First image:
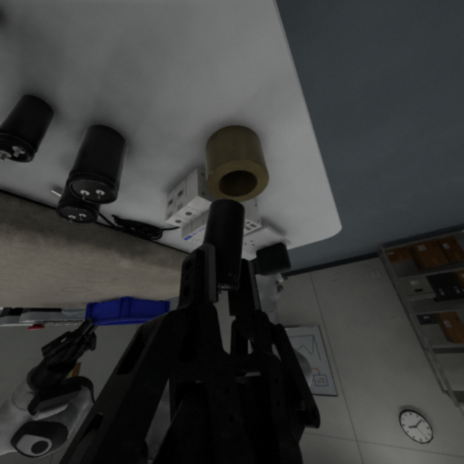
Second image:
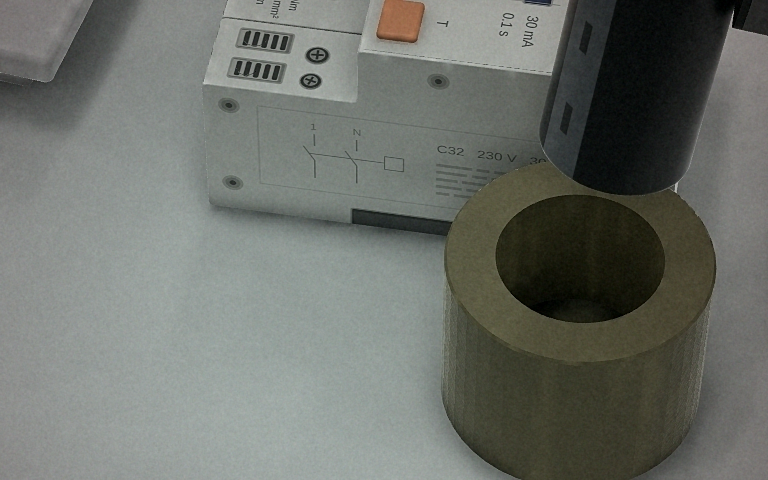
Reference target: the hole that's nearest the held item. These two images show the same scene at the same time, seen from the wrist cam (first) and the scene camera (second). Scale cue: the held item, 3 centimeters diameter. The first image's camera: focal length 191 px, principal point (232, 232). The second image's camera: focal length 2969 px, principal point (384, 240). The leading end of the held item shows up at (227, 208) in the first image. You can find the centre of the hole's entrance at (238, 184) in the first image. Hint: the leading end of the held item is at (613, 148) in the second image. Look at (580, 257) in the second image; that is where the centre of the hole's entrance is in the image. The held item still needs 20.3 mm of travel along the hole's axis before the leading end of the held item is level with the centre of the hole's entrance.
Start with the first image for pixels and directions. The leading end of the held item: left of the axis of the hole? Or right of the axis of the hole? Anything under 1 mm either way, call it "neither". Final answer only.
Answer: left
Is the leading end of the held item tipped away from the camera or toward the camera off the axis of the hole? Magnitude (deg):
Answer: toward, 1°
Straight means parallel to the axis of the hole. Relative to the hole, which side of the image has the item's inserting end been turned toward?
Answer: Right
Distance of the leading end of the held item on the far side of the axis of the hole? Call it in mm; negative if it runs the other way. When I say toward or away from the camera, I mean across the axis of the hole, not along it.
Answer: 4.1
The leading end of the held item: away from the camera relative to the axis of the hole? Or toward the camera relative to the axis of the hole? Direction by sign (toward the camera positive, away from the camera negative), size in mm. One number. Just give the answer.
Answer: -4.1
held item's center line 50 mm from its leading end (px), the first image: (219, 267)
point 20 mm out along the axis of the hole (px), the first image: (240, 203)
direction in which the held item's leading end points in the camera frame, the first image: [0.10, -0.90, 0.42]
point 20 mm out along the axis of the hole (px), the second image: (585, 189)
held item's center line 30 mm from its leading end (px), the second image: (645, 25)
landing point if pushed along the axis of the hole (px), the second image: (607, 218)
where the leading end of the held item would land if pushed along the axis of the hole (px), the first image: (225, 189)
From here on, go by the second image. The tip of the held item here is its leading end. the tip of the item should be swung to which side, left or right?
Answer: right
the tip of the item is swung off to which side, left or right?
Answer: left
